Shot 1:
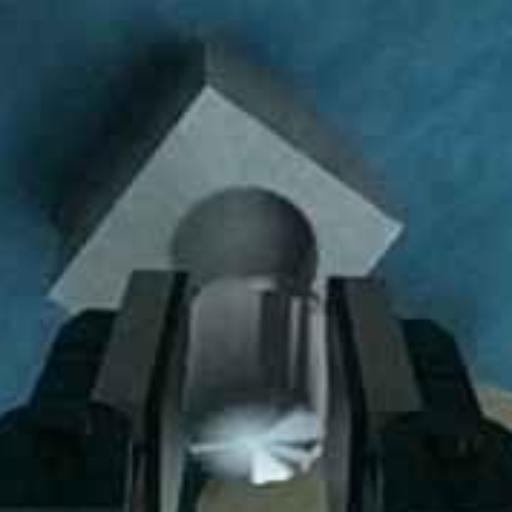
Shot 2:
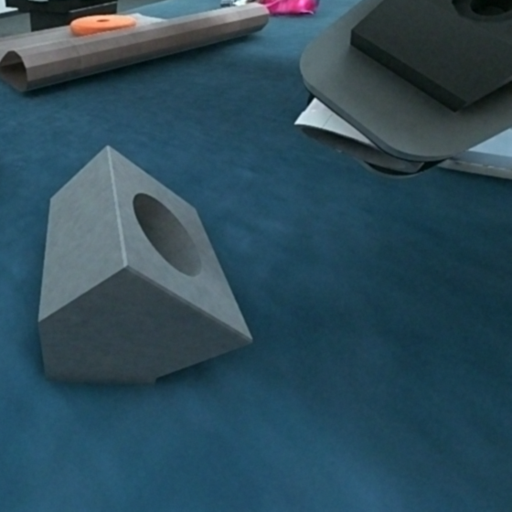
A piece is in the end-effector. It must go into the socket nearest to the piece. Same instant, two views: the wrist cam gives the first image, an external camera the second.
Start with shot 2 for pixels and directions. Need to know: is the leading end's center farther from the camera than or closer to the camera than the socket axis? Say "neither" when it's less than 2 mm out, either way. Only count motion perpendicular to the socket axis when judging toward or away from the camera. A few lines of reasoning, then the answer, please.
Shot 2: leading end at (348, 146), socket at (167, 231)
Shot 1: leading end at (258, 323), socket at (243, 258)
Let g be the gap along the axis, d the offset away from shot 2's camera, and s the offset downward in shot 2
s ≈ 4.6 mm
In shot 2 it looks 32.9 mm out along the axis: 0.93 g + 0.38 d - 0.01 s = 32.9
In shot 1 it looks 0.9 mm across the axis (right is positive): -1.0 d - 0.02 s = 0.9
Solving: g = 35.8 mm, d = -1.0 mm
=> neither
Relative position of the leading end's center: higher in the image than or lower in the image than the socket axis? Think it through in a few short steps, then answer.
Leading end at (348, 146), socket at (167, 231)
Gap along the axis ≈ 36.0 mm
Pushed straight in, it lands at (178, 249)
Its miss has a component of 21.4 px down in the image
Scale that way ≈ 4.7 px/mm
Offset = 21.4 / 4.7 = 4.6 mm
=> Lower
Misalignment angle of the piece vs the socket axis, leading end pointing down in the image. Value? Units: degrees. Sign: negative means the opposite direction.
22
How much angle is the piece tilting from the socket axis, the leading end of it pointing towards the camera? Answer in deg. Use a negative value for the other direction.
7
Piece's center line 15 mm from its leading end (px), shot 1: (254, 420)
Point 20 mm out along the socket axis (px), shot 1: (248, 309)
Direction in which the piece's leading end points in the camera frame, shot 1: [0.02, -0.55, 0.83]
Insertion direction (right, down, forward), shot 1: [-0.05, -0.20, 0.98]
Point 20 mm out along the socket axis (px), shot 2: (244, 180)
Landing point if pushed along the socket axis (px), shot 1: (247, 227)
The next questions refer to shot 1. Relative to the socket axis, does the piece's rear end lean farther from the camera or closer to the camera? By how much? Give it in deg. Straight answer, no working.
Farther, 22 deg
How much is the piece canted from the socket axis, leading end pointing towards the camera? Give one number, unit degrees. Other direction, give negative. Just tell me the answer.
22
